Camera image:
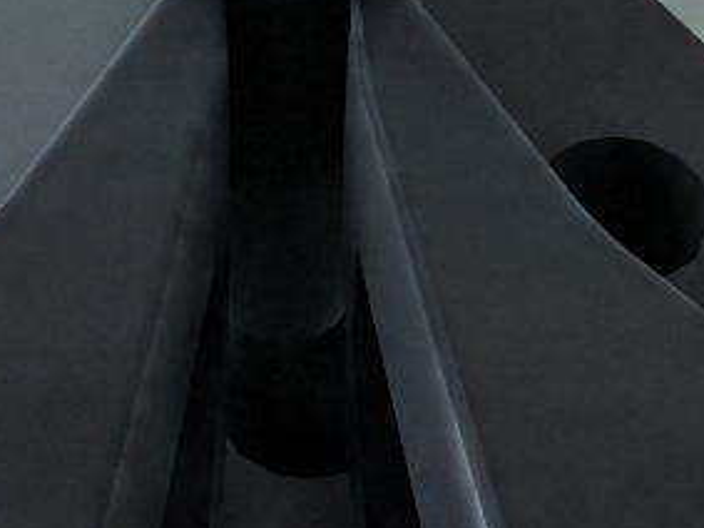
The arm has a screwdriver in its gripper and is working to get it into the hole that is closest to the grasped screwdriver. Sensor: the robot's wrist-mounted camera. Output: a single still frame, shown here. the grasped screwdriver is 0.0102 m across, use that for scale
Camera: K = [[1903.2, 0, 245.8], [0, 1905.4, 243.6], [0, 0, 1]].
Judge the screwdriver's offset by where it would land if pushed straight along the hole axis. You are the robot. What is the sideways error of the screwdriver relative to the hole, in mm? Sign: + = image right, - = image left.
-1.7 mm
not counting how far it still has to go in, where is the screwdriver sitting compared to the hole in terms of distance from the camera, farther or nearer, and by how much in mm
farther, 6.3 mm
